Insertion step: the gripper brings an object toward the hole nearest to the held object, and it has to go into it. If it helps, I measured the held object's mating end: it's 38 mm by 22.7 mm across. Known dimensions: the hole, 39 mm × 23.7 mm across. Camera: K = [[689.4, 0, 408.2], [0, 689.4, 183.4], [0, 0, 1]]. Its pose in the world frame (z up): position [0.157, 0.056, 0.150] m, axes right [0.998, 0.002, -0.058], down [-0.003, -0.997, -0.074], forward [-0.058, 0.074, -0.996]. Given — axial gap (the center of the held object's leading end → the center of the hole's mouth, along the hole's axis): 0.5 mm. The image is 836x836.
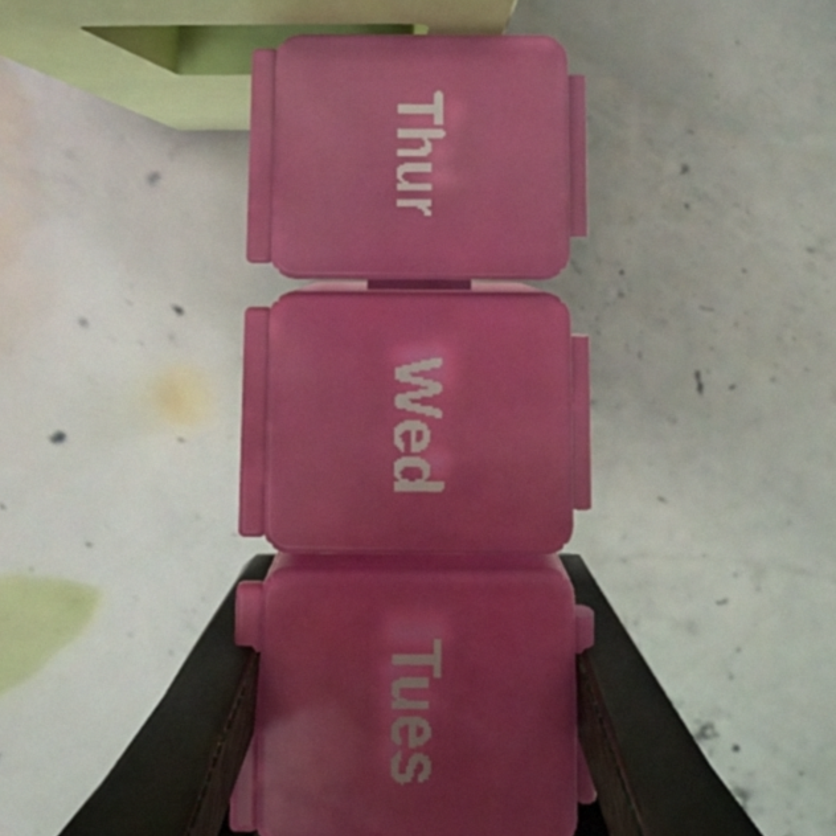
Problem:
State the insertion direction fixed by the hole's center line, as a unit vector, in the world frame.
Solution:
[0.00, 1.00, 0.00]
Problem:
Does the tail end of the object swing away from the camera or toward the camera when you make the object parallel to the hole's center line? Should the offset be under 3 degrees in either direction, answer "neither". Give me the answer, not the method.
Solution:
neither
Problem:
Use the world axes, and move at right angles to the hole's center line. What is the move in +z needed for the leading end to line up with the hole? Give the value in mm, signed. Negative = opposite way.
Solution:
2.3
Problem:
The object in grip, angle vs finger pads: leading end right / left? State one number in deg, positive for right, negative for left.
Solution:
-0.8
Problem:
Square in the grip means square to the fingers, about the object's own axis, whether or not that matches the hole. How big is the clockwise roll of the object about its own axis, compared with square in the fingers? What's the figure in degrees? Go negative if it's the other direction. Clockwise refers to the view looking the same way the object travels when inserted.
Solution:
0.5
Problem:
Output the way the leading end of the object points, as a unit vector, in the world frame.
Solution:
[0.00, 1.00, -0.02]
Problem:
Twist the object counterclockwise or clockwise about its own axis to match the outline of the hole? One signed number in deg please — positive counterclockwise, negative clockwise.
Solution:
1.4
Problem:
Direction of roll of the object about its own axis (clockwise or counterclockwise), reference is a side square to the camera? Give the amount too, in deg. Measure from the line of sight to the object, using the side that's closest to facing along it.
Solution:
clockwise, 0.7 degrees
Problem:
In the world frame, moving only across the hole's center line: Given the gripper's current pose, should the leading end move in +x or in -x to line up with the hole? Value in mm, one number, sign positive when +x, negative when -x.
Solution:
-18.3
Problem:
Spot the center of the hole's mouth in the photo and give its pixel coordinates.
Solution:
(275, 52)
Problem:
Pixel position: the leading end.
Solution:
(420, 59)
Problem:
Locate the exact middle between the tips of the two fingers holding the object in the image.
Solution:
(417, 589)
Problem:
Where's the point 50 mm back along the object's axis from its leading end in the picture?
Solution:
(419, 461)
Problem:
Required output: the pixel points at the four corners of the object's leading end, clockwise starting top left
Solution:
(277, 31), (566, 32), (531, 81), (307, 80)
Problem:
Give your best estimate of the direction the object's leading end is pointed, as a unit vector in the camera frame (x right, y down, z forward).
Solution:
[0.00, -1.00, 0.09]
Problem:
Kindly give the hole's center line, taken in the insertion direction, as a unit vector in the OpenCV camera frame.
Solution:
[0.00, -1.00, 0.07]
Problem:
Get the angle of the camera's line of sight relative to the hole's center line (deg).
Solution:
75.3 degrees
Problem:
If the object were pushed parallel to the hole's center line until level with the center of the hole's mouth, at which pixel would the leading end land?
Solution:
(420, 55)
